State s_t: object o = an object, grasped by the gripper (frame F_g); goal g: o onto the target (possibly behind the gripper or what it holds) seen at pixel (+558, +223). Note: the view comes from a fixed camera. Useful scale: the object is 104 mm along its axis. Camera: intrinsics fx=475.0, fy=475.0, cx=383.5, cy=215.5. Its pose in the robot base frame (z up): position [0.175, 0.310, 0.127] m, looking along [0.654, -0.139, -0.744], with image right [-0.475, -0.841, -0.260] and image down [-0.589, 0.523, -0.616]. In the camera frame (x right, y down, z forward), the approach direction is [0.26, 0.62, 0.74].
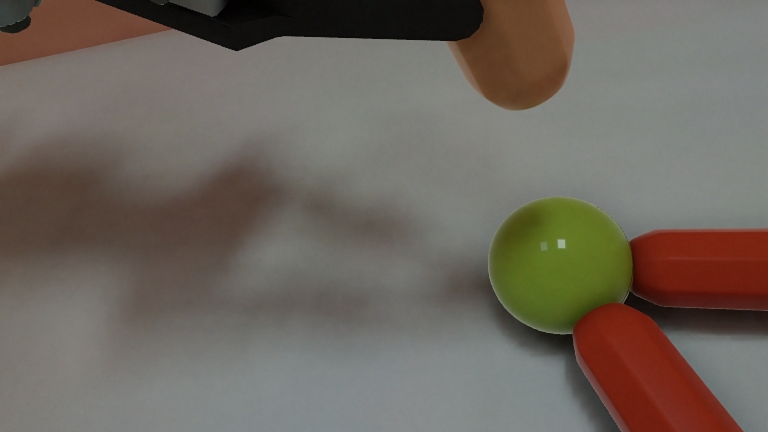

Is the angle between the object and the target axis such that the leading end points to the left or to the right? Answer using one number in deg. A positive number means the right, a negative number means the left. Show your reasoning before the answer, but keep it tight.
Leading end at (571, 180)
30 mm back along its center line: (524, 71)
If it were straight, that would be at (578, 59)
The difference has a component of 53.6 px to the left
At about 6.23 px/mm, that's 53.6 / 6.23 = 8.6 mm
Its top leans asin(8.6 / 30) = 17° that way, so its leading end points to the right
Answer: 17
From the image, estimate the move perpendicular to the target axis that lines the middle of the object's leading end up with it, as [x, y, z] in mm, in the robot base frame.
[-0.8, 4.3, 0.0]
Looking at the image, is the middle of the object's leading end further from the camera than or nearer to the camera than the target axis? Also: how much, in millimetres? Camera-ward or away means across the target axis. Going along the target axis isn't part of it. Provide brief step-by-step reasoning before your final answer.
Leading end at (571, 180), target at (558, 223)
Gap along the axis ≈ 10.7 mm
Pushed straight on, it lands at (570, 211)
Its miss has a component of 12.4 px further from the camera
Scale that way ≈ 3.45 px/mm
Offset = 12.4 / 3.45 = 3.6 mm
Answer: 3.6 mm further
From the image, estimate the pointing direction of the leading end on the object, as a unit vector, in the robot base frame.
[-0.19, -0.22, -0.96]
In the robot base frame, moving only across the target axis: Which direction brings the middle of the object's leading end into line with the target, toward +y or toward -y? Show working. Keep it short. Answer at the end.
Move to the right ≈ -2.5 mm, along [-0.70, -0.72, 0.00]
Move further from the camera ≈ -3.6 mm, along [0.72, -0.70, 0.00]
y: -2.5 × -0.72 + -3.6 × -0.7 = 4.3 mm
Answer: +y
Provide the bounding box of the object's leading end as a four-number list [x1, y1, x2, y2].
[508, 130, 648, 237]
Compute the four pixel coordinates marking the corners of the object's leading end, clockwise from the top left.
(508, 183), (584, 130), (648, 176), (558, 237)
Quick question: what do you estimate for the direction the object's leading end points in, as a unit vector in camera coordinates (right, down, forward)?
[0.52, 0.59, 0.62]
